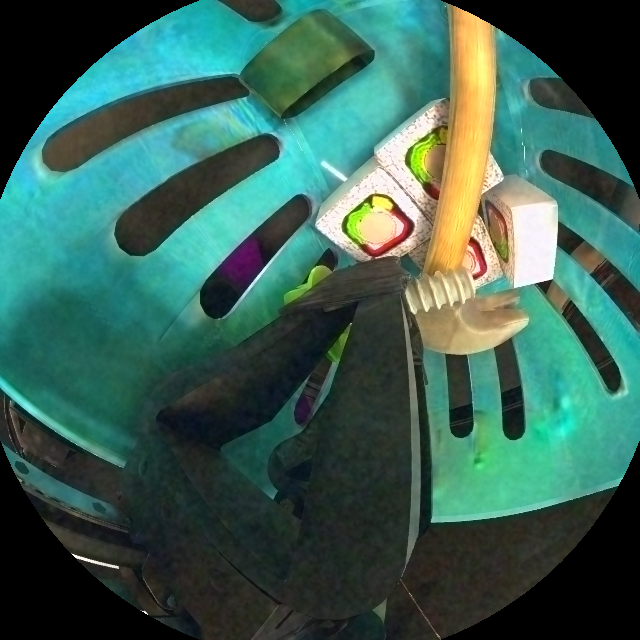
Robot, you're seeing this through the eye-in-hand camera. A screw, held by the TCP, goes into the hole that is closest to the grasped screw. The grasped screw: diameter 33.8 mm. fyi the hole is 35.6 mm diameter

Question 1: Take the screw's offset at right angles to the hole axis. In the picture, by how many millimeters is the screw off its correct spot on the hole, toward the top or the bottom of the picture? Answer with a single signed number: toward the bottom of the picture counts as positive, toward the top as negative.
+6.5 mm
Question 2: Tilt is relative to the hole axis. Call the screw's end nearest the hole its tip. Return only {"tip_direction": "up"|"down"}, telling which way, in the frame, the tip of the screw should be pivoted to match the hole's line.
{"tip_direction": "up"}
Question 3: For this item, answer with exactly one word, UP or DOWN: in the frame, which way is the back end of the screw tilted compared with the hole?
UP
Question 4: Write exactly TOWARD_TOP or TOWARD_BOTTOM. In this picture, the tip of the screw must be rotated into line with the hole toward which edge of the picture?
TOWARD_TOP
